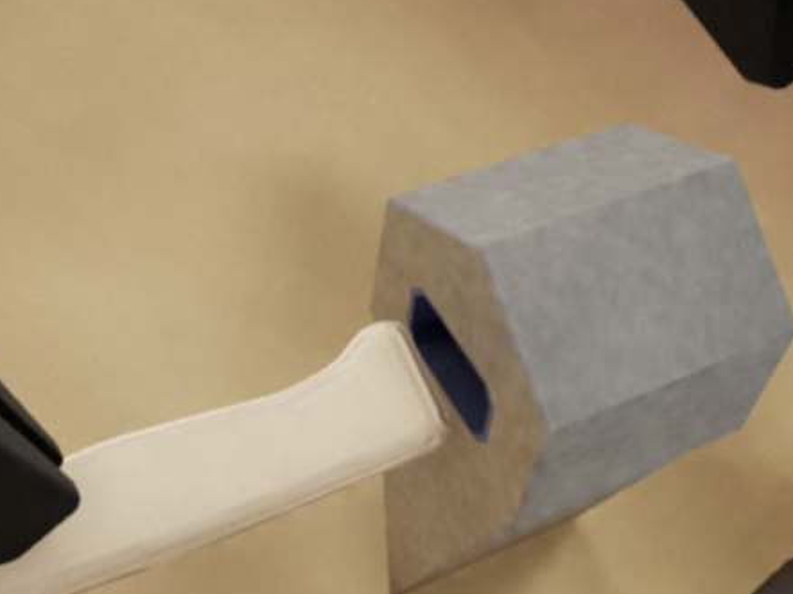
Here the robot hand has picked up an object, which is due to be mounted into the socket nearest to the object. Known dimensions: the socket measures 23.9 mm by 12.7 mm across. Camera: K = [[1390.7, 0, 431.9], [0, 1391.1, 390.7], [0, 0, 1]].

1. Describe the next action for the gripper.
Tilt the object's back end 4° to the near side, pivoting on its leading end. Turn it 17° counterclockwise, as seen from its back end. Shift the object 1.1 mm toward the top of the picture and 1.7 mm to the far side. Then guide it straight in.

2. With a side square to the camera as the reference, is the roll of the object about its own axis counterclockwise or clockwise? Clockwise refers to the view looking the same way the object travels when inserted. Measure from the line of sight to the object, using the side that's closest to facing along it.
counterclockwise

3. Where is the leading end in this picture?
(425, 380)

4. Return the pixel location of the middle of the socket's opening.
(448, 364)

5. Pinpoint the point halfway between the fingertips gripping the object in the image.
(38, 502)

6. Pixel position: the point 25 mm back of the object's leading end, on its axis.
(277, 437)

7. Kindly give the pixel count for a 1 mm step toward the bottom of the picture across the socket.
6.3

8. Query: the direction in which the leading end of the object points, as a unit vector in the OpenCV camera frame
[0.89, -0.34, 0.31]

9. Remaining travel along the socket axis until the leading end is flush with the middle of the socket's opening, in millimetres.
5.4 mm

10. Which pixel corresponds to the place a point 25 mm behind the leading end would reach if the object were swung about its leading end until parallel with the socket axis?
(280, 436)

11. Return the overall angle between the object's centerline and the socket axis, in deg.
4
